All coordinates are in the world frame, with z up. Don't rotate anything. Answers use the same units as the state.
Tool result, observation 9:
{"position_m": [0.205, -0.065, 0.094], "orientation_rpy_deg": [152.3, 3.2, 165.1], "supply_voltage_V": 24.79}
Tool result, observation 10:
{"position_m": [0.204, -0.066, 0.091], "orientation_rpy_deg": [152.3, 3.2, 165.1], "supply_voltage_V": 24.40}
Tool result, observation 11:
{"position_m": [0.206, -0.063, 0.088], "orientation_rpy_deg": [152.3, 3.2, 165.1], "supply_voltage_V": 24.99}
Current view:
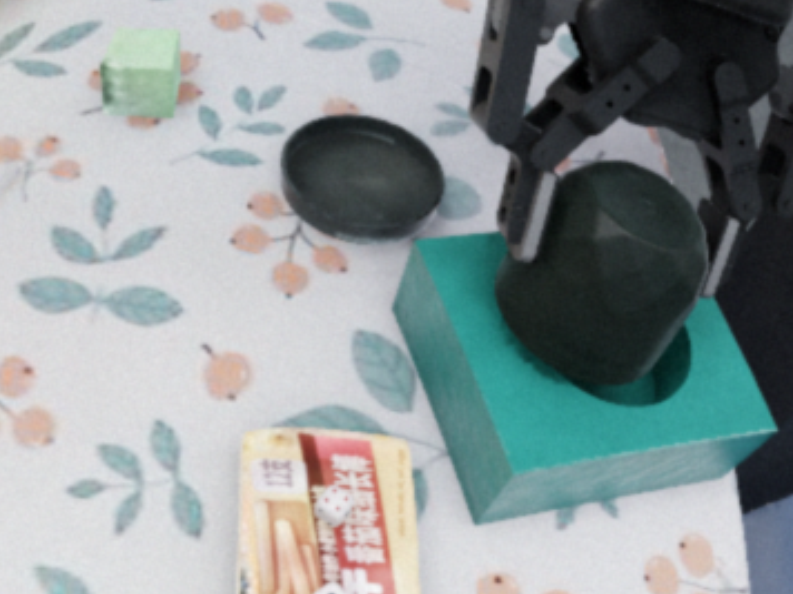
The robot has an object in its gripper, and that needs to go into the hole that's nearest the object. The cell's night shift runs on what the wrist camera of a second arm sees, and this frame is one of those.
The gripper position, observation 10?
[0.204, -0.066, 0.091]
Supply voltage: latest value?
24.99 V
